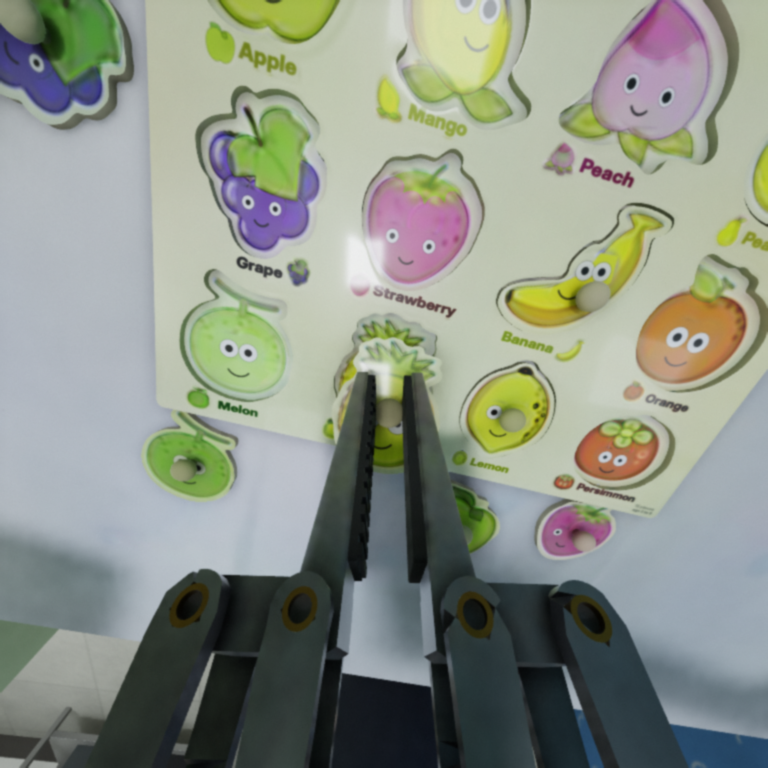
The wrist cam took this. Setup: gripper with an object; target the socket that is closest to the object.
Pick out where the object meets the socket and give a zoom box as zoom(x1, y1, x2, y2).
zoom(260, 250, 550, 540)
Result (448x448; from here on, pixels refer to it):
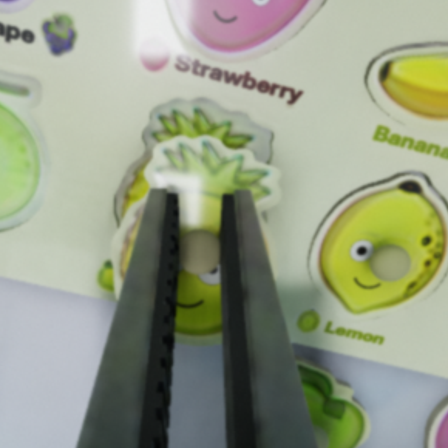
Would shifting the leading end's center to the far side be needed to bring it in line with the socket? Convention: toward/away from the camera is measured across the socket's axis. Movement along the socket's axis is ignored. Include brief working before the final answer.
Leading end at [197, 240], socket at [195, 198]
Gap along the axis ≈ 14.3 mm
Pushed straight in, it lands at [197, 223]
Its miss has a component of 25.6 px to the far side
Scale that way ≈ 2.82 px/mm
Offset = 25.6 / 2.82 = 9.1 mm
Final answer: No
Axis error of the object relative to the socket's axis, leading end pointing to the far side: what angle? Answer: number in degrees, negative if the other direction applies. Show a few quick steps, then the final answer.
If it were straight, the object would be seen about 23° from end-on
It's seen about 10° from end-on
Its back end leans 23 - 10 = 13° to the near side, so its leading end points to the far side
Final answer: 13
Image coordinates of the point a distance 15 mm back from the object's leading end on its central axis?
[198, 250]
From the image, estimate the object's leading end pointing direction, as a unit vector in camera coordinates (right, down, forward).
[0.01, -0.09, 1.00]
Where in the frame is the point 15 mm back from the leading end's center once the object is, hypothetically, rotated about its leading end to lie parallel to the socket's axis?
[198, 262]
